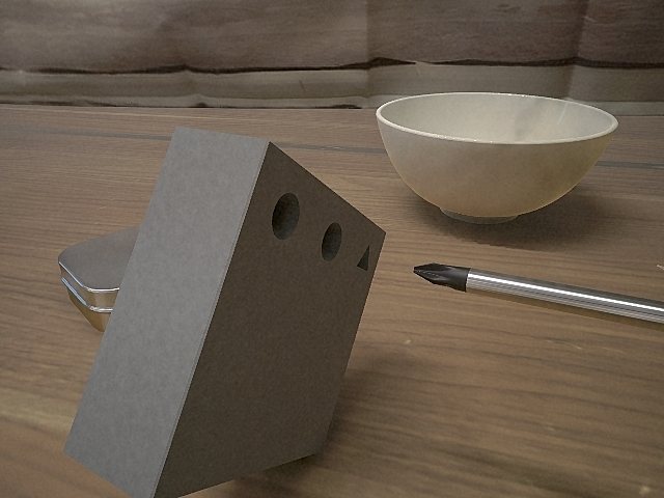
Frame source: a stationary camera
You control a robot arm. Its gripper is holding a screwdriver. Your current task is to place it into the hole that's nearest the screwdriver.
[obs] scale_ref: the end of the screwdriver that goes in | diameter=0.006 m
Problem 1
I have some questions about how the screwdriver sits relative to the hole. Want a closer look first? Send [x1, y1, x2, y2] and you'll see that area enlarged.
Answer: [230, 80, 510, 360]
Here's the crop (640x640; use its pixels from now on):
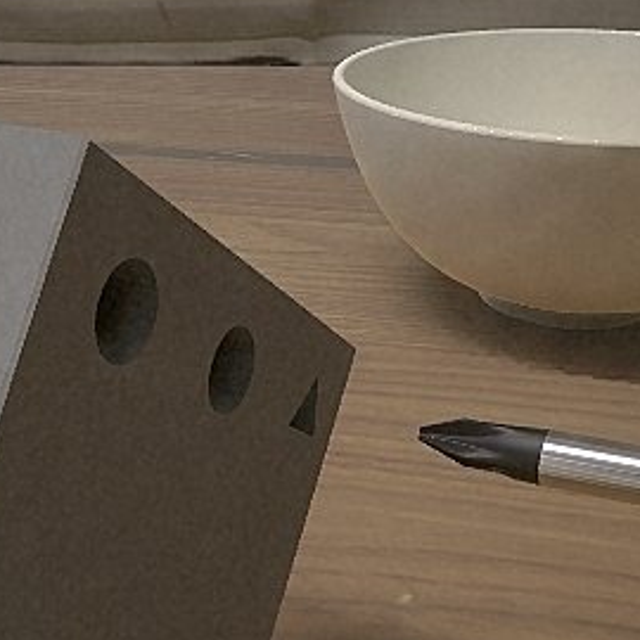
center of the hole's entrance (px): [232, 370]
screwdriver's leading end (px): [420, 434]
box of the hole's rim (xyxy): [208, 325, 254, 415]
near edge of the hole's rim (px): [210, 365]
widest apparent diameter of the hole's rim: 91 px
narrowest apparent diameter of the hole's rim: 42 px
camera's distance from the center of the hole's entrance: 13.6 cm
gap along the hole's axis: 23.9 mm
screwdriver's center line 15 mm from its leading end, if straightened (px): [555, 467]
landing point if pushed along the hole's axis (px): [233, 387]
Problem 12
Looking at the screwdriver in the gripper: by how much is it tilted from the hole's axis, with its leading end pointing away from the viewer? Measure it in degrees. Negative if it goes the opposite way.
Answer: 1
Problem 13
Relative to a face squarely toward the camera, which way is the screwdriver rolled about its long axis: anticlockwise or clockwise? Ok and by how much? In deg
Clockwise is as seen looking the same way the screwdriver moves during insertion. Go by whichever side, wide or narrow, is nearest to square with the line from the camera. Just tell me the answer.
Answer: clockwise, 9 degrees
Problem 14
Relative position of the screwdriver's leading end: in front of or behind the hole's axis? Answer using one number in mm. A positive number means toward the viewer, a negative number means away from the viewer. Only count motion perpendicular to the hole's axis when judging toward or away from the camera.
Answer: -1.3
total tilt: 4 degrees
